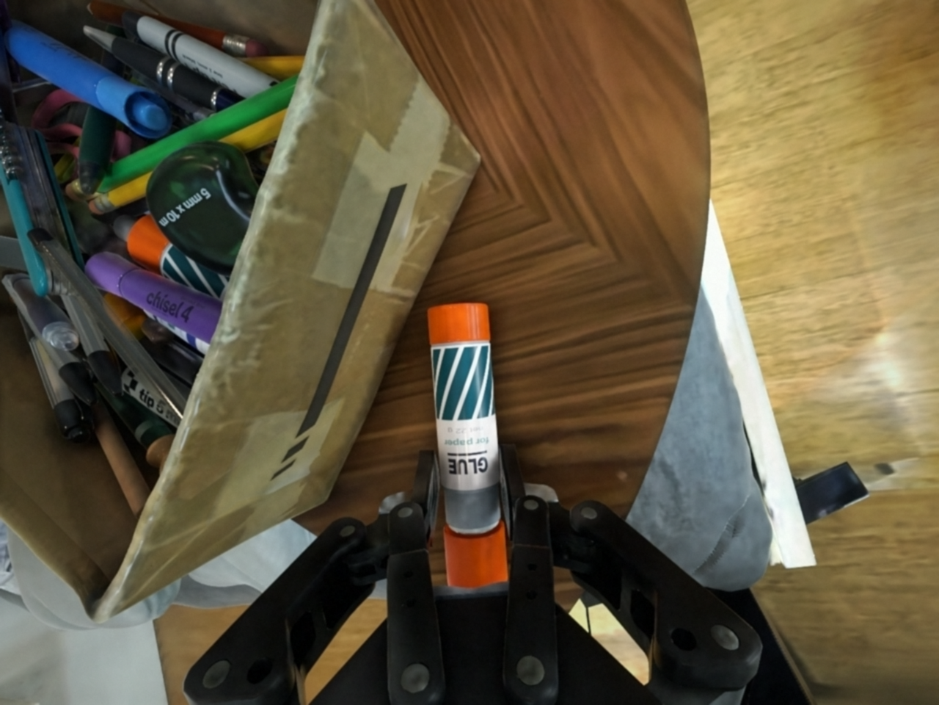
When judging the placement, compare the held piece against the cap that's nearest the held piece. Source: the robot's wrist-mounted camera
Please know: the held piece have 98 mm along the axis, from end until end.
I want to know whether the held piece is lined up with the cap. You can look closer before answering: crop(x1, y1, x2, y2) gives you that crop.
crop(370, 340, 690, 660)
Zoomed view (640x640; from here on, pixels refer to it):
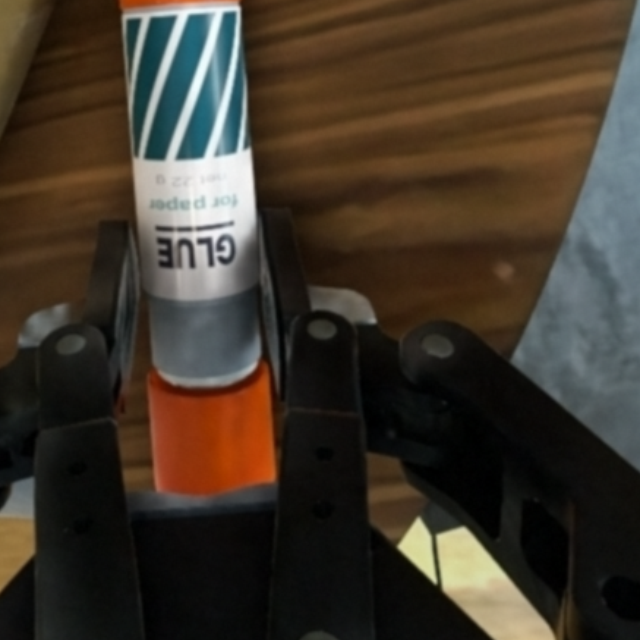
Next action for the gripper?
It's lined up and straight, so push it straight in.
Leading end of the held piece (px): [207, 369]
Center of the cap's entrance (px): [207, 371]
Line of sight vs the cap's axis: 67°
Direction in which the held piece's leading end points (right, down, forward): [0.08, 1.00, -0.01]
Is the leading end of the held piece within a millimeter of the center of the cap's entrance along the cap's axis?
Yes
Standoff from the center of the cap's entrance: 0.4 mm
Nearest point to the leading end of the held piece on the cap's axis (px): [207, 369]
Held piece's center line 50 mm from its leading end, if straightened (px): [190, 146]
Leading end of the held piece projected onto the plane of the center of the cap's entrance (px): [208, 371]
